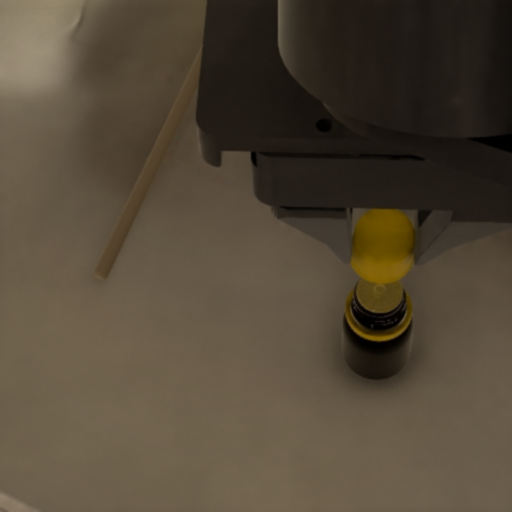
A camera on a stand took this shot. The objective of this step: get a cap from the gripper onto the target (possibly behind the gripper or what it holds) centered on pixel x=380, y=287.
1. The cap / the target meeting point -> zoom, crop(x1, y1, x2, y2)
crop(320, 170, 460, 310)
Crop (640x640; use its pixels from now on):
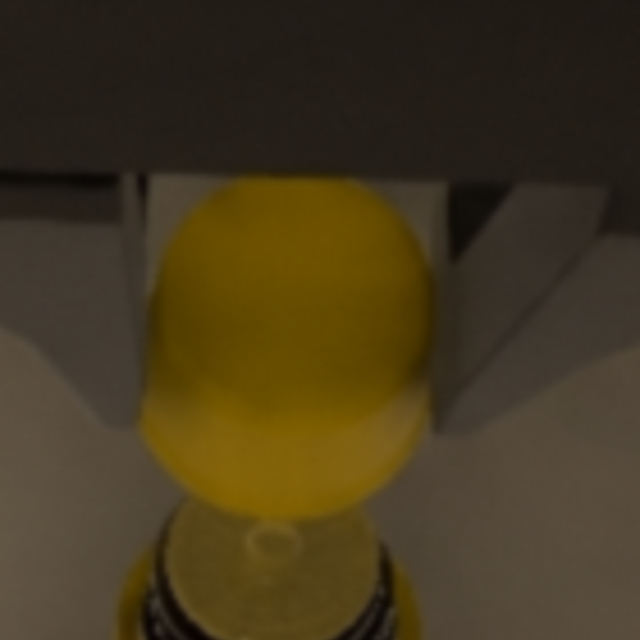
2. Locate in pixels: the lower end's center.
[280, 374]
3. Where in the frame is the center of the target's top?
[274, 535]
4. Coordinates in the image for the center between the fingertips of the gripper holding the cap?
[284, 349]
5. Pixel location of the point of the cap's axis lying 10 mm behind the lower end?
[288, 334]
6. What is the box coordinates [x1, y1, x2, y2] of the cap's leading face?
[128, 229, 433, 521]
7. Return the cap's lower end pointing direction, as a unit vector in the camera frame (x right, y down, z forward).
[0.05, 0.28, 0.96]
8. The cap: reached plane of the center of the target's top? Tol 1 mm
No
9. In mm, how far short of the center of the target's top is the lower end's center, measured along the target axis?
10.6 mm
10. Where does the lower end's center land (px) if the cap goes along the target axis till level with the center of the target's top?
[276, 446]
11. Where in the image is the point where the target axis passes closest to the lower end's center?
[278, 464]
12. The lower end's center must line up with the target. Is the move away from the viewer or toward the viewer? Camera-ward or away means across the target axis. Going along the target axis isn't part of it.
Toward
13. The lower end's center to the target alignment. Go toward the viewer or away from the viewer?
Toward
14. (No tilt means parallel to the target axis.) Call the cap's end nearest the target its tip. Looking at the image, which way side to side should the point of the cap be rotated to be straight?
Right
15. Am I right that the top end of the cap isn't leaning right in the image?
No
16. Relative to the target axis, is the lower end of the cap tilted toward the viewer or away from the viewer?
Away
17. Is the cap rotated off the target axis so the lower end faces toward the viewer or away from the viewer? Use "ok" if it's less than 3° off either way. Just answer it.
Away
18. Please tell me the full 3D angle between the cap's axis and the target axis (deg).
14
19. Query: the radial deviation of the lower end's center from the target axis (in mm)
7.4
